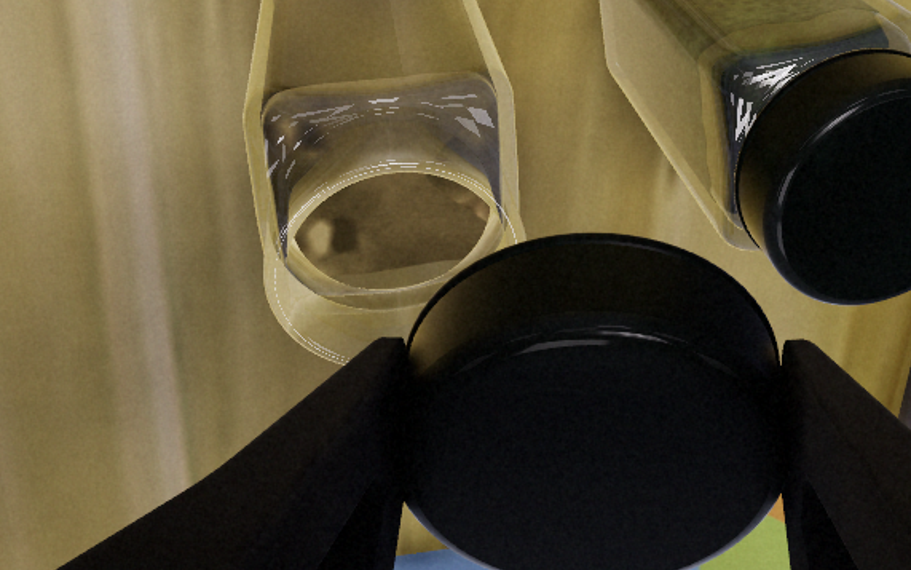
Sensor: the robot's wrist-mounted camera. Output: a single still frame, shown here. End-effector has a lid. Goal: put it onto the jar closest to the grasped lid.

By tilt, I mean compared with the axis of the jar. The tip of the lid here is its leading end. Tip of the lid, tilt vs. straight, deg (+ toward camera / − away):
3.8°
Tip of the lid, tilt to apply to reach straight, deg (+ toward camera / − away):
-3.8°
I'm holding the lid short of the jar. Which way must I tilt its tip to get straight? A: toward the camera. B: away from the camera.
B
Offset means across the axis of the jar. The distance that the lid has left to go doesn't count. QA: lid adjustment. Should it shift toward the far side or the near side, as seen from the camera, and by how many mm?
Far side, 2.7 mm
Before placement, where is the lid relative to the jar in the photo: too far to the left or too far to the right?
It's too far to the right.
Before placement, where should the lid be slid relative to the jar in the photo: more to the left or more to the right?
It should be slid more to the left.
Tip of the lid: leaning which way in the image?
Right
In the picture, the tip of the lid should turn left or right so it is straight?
left
